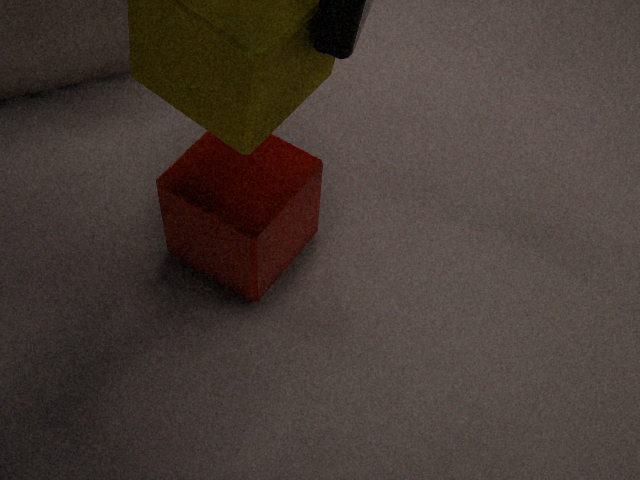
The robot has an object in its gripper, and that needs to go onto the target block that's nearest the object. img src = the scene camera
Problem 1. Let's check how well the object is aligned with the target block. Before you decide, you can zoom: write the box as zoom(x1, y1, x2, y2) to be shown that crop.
zoom(30, 0, 410, 380)
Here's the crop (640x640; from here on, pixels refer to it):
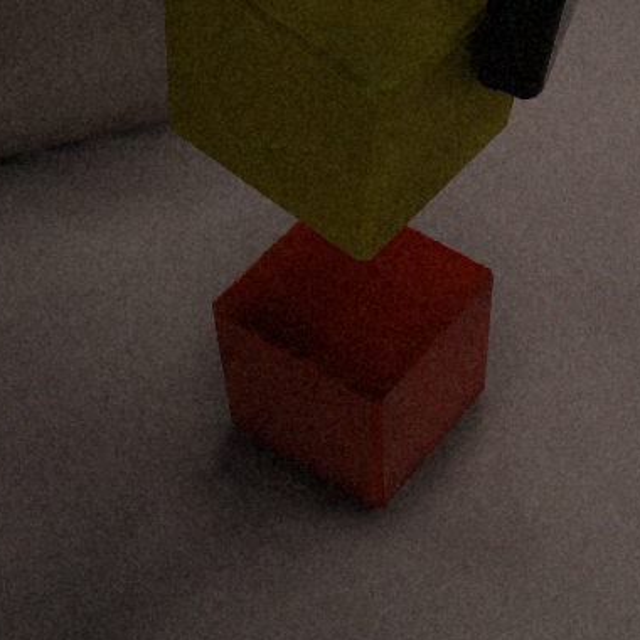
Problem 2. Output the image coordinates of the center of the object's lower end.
(342, 126)
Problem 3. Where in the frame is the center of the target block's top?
(354, 286)
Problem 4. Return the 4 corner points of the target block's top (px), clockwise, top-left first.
(204, 304), (332, 181), (499, 268), (378, 404)
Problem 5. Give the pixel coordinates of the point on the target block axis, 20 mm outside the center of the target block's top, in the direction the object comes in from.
(350, 184)
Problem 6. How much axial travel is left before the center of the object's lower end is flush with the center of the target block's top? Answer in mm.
32 mm
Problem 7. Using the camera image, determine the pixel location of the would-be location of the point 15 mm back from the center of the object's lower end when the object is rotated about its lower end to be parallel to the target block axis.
(337, 26)
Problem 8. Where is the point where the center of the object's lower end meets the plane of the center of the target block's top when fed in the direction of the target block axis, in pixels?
(350, 298)
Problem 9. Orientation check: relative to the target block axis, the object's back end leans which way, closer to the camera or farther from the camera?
Closer
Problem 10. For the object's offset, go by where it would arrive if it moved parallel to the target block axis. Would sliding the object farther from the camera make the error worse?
No
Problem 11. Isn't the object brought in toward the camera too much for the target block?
Yes
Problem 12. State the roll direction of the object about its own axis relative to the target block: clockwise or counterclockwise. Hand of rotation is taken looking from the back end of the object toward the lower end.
Clockwise
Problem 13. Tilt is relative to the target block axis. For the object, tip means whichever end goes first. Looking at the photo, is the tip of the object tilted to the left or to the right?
To the left.
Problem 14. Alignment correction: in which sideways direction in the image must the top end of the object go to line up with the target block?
Left
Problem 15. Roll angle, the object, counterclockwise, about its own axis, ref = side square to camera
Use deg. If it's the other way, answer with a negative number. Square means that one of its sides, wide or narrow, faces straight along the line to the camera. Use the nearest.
-34
